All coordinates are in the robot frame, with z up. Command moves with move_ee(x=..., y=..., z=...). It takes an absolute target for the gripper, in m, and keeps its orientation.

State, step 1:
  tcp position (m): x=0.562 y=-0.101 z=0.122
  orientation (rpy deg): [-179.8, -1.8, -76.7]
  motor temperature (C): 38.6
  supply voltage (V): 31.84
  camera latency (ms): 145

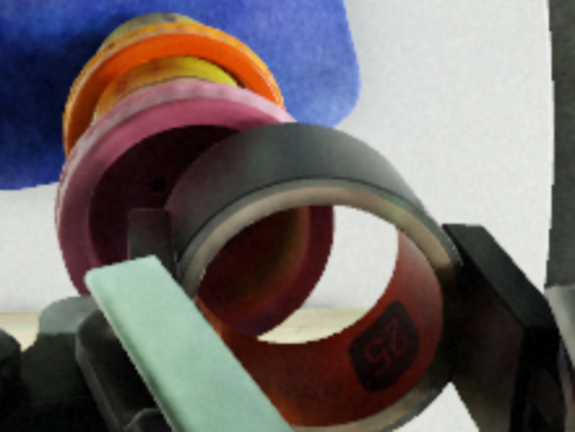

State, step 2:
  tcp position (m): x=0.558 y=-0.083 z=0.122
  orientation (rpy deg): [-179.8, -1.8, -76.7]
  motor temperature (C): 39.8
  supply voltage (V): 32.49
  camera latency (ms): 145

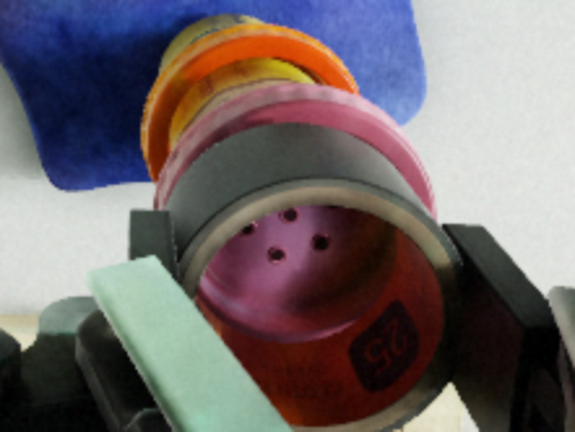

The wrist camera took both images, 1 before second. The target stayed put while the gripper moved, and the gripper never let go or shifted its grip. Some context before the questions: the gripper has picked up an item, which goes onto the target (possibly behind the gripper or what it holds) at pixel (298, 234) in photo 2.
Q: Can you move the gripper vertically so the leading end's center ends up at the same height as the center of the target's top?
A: move_ee(x=0.558, y=-0.083, z=0.119)
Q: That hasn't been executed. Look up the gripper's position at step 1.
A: x=0.562 y=-0.101 z=0.122
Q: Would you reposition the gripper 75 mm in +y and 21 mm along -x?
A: move_ee(x=0.537, y=-0.008, z=0.122)
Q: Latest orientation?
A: [-179.8, -1.8, -76.7]
